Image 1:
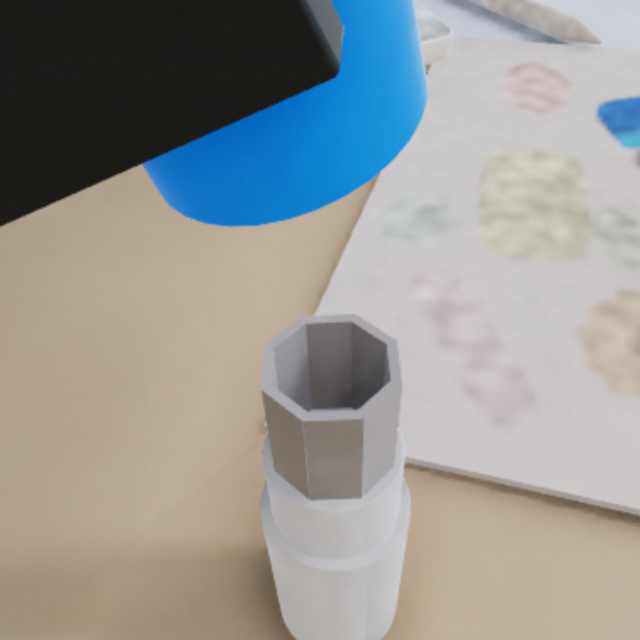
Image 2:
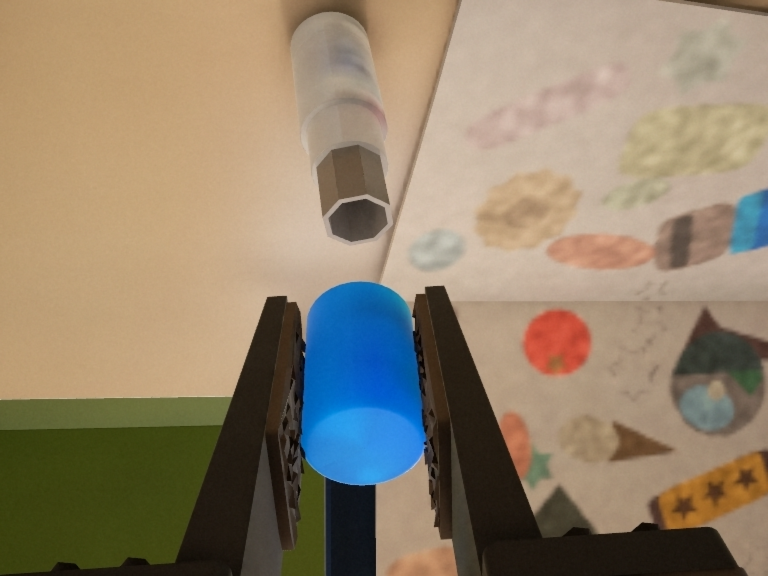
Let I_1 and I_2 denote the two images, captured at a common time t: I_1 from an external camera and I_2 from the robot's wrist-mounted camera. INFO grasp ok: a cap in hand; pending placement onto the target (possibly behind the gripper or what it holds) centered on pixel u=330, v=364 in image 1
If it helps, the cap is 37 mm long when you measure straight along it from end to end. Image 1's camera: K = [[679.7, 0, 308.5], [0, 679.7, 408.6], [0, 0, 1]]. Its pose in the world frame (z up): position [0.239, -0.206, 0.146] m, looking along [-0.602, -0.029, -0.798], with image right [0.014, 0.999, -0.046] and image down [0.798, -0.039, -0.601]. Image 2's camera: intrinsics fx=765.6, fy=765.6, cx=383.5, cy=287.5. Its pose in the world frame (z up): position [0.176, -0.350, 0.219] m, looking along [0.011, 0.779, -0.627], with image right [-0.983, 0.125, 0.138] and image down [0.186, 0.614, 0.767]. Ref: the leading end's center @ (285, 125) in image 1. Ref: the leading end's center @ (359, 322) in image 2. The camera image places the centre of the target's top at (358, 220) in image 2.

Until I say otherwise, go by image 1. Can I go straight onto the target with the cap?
Not yet. Tilt the cap's rear end 14.4° to the right and 2.9° further from the camera, pivoting on its leading end. Move the cap 3.3 mm to the right and 3.3 mm further from the camera. Then slide it straight on.
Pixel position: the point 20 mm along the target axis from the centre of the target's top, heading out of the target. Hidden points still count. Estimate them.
(326, 239)
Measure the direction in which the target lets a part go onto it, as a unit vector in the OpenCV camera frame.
[0.05, 0.60, 0.80]
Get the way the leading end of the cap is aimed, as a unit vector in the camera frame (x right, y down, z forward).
[0.29, 0.53, 0.80]
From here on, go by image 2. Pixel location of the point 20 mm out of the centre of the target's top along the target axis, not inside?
(368, 279)
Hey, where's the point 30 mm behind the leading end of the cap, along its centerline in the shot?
(363, 419)
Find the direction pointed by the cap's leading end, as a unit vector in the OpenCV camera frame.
[-0.05, -0.60, 0.80]
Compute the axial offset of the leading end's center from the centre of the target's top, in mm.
34.9 mm
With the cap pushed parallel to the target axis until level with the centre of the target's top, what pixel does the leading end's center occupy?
(343, 215)
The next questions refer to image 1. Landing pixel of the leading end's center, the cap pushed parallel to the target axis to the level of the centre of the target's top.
(306, 386)
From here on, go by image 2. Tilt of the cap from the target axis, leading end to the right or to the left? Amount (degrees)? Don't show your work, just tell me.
Right, 3.8°
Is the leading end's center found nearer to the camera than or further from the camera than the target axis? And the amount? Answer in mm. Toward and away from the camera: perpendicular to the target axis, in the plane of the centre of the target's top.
Nearer, 3.0 mm
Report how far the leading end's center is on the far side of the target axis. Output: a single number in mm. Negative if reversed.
-3.0
